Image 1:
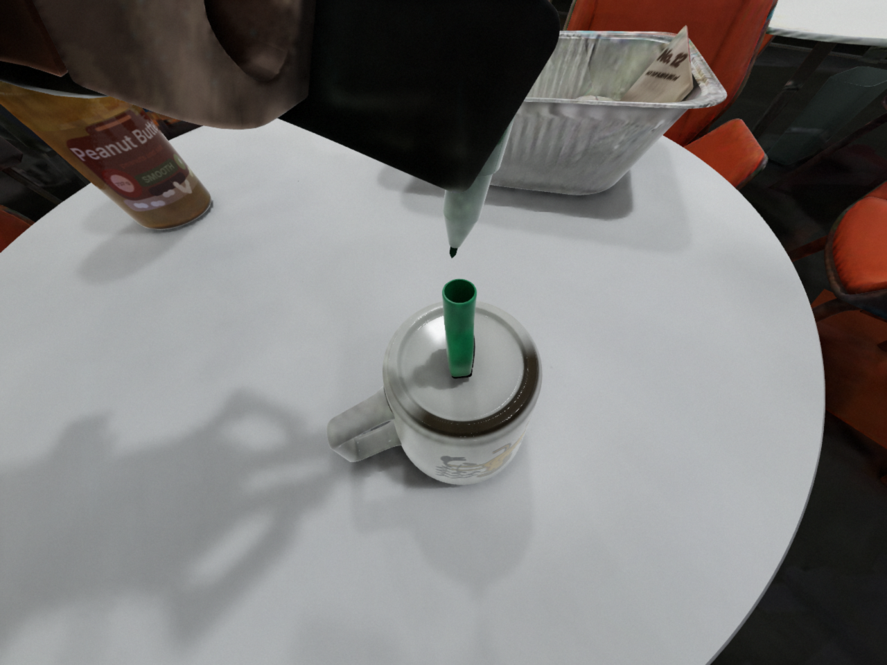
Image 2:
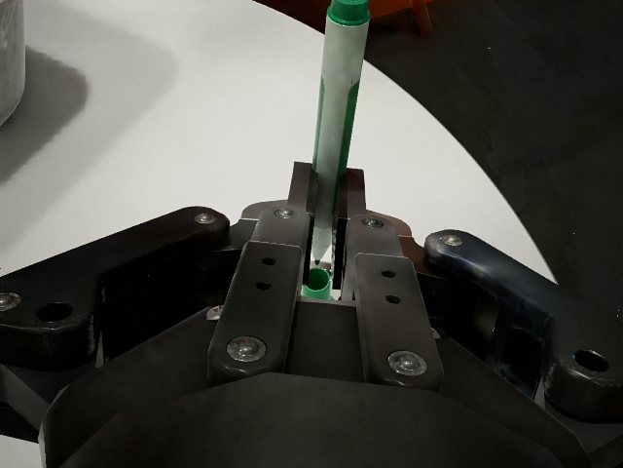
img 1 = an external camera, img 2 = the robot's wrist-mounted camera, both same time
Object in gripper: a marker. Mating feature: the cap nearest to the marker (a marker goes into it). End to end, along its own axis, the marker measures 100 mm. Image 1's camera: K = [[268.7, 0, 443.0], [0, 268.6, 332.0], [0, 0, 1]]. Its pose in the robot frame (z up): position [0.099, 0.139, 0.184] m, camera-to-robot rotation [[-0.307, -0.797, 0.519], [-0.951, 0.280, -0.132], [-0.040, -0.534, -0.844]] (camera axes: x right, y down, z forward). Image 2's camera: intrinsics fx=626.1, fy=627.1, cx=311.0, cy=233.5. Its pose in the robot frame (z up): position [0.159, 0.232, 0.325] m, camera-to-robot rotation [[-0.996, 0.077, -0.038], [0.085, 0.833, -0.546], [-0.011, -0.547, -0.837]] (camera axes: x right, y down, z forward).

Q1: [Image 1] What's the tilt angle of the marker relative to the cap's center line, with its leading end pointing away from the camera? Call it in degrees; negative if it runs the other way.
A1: +3
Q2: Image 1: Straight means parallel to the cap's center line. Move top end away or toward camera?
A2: away
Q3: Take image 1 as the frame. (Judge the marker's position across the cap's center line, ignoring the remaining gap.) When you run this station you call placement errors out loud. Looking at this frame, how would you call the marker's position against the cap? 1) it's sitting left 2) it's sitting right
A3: 1
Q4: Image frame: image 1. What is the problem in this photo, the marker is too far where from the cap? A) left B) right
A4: A
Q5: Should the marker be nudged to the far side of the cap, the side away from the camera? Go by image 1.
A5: Yes
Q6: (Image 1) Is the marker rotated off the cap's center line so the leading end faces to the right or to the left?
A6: Left
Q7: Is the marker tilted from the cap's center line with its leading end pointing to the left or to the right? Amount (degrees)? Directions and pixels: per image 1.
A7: 10 degrees left
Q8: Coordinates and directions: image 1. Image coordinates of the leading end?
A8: (451, 258)
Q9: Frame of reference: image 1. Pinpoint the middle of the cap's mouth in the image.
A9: (459, 291)
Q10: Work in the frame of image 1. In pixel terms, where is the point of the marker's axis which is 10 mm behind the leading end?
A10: (458, 227)
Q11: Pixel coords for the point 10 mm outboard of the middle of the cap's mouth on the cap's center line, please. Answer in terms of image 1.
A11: (459, 266)
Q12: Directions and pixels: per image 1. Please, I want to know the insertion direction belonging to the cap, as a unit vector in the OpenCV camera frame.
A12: [0.04, 0.53, 0.84]
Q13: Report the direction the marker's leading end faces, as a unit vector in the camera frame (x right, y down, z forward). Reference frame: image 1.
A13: [-0.13, 0.49, 0.86]
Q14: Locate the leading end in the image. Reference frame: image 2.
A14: (316, 266)
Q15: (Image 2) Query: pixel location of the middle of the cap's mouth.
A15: (316, 279)
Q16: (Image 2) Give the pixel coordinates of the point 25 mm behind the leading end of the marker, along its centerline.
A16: (322, 217)
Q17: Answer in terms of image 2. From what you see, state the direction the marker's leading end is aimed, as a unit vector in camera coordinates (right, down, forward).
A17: [-0.07, 0.67, 0.74]
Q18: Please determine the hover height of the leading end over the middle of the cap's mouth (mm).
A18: 13.7
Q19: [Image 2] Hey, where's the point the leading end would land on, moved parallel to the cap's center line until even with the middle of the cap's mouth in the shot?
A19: (316, 284)
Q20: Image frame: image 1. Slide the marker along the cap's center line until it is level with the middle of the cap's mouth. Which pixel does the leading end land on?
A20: (452, 293)
